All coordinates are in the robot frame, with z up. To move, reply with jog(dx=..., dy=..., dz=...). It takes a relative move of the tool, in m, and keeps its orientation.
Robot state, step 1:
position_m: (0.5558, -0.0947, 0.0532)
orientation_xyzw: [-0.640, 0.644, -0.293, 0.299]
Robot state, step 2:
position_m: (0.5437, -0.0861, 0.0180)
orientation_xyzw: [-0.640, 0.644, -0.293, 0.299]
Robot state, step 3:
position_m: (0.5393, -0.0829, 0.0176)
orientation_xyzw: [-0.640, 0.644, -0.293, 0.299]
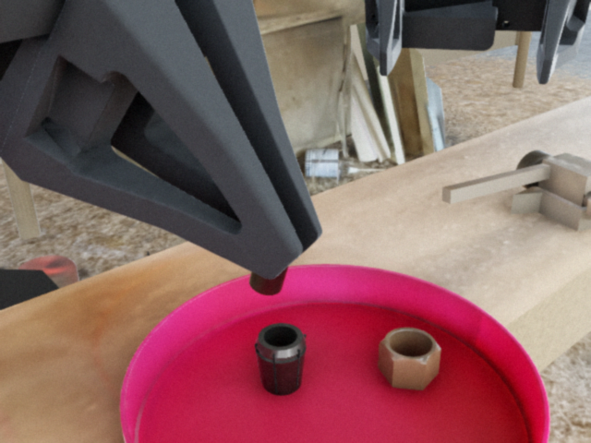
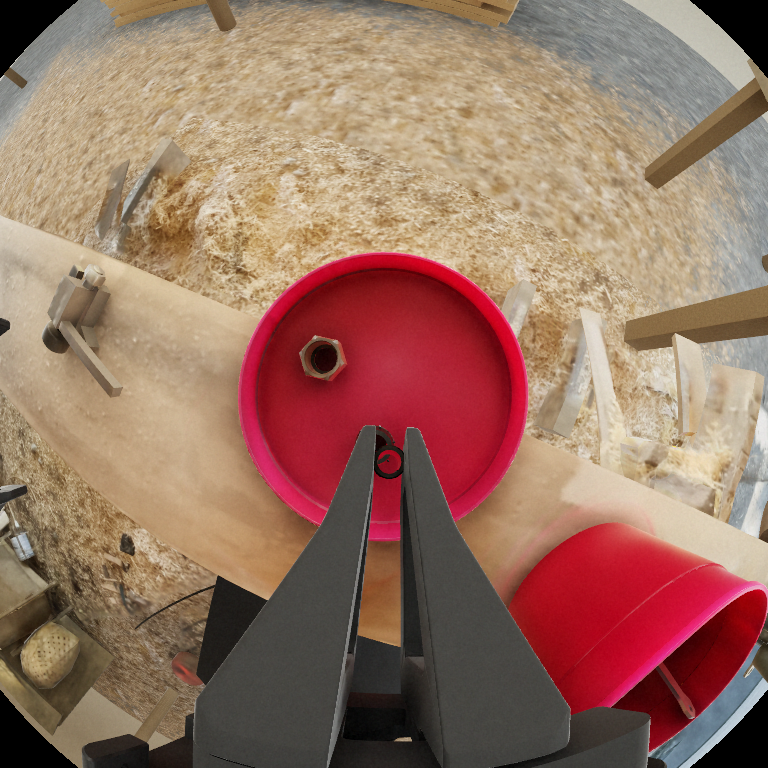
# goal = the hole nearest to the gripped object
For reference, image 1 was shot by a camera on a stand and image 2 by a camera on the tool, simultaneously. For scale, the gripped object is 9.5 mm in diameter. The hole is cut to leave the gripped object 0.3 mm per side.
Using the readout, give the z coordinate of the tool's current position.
0.0176 m
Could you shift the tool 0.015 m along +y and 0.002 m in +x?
jog(dx=0.0020, dy=0.0150, dz=0.0000)
